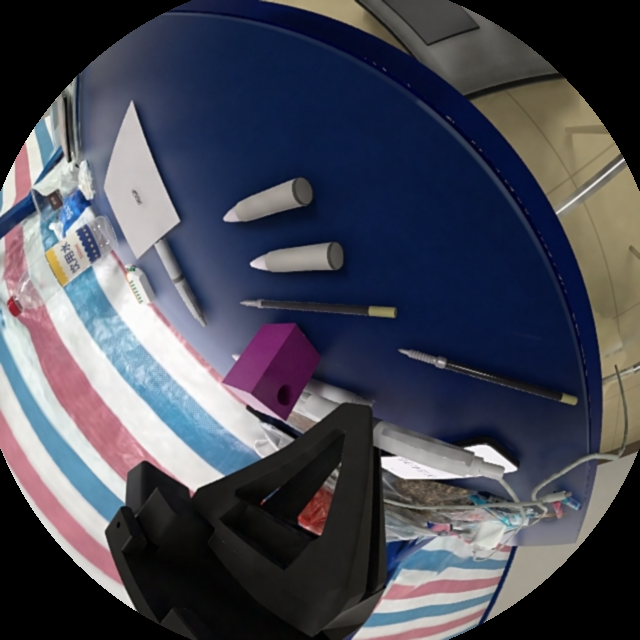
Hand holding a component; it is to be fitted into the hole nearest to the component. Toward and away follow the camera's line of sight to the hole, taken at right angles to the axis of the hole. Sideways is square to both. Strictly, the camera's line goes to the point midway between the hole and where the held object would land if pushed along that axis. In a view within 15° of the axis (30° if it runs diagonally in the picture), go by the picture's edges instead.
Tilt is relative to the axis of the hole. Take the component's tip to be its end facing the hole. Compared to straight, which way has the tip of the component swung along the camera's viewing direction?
Away from the camera
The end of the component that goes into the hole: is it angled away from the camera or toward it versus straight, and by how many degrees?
Away from the camera, 3.5°
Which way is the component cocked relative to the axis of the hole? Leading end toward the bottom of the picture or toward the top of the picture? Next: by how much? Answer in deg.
8.5° up
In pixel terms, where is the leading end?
(312, 403)
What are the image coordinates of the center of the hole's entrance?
(285, 395)
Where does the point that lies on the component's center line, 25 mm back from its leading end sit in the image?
(348, 420)
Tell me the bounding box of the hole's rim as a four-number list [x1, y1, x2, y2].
[277, 384, 293, 406]
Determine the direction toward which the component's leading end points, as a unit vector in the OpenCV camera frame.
[-0.69, -0.08, 0.72]
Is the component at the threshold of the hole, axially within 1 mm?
no
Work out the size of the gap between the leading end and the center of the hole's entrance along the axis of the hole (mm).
20
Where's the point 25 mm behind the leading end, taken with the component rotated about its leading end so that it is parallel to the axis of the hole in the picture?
(352, 413)
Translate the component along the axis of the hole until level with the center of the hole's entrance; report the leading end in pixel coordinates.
(287, 397)
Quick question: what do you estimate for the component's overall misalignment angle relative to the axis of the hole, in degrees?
9.2
